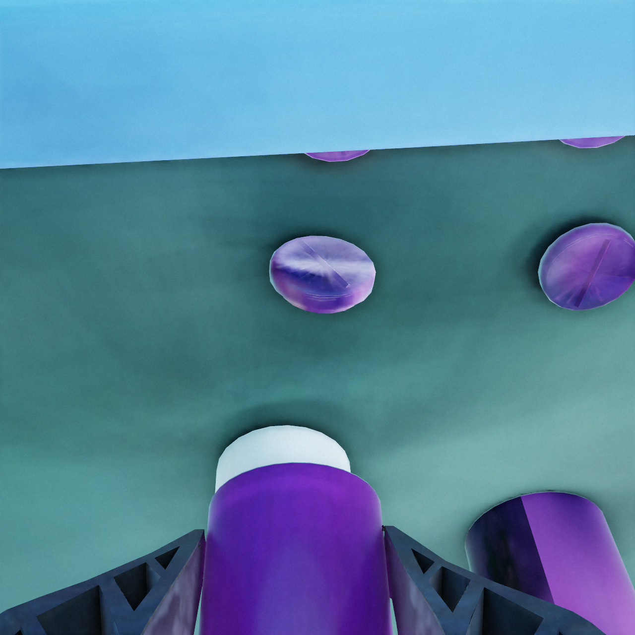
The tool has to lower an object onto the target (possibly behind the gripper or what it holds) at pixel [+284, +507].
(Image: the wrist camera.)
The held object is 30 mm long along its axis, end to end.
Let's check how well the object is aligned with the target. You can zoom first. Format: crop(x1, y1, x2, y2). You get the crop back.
crop(90, 315, 410, 635)
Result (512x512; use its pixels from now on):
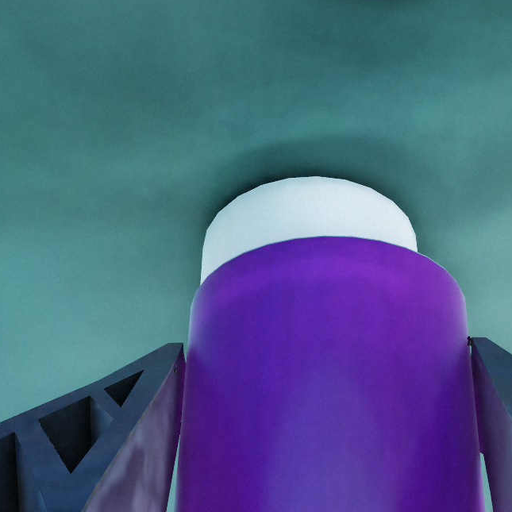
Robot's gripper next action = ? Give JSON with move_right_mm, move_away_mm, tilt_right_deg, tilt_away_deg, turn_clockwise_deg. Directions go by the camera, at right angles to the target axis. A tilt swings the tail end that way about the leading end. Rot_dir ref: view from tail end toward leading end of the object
{"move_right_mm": -1.7, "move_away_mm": 3.0, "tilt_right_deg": 1, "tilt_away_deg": -6, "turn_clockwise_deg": 0}
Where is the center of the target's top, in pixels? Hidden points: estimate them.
(311, 308)
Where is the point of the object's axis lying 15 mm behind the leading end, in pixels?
(329, 458)
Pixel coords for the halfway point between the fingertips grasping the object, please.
(330, 420)
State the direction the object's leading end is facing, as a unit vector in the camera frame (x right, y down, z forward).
[-0.03, -0.71, 0.71]
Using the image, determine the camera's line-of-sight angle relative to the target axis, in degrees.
53°
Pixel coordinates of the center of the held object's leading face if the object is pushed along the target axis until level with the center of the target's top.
(328, 290)
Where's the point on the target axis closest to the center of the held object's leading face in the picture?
(312, 331)
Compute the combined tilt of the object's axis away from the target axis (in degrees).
6°
